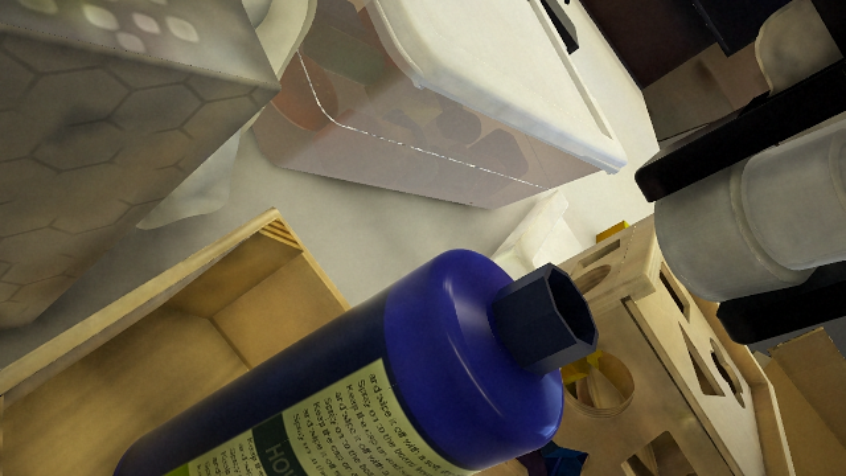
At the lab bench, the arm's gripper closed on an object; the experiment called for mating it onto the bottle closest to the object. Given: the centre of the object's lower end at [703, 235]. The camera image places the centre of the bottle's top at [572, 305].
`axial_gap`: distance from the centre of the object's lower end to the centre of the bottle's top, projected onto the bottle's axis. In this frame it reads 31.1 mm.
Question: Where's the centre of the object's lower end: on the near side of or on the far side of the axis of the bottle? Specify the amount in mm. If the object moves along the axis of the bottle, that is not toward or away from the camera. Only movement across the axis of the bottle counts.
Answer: far side, 1.9 mm
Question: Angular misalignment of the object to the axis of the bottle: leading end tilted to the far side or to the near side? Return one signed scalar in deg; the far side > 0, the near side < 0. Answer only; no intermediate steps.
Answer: 30
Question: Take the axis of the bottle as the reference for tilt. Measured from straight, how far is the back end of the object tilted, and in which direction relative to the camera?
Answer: 30°, toward the camera
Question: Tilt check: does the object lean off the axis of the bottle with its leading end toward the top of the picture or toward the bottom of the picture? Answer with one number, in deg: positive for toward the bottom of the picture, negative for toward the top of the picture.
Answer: -8
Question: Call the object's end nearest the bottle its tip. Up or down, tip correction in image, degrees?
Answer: Down 8°
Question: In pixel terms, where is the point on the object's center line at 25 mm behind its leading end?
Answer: [825, 196]
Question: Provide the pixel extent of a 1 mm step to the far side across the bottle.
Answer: 1.5
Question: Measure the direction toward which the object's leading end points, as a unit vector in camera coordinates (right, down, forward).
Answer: [-0.46, 0.26, 0.85]
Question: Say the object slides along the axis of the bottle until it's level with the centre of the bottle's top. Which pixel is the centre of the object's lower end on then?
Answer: [572, 300]
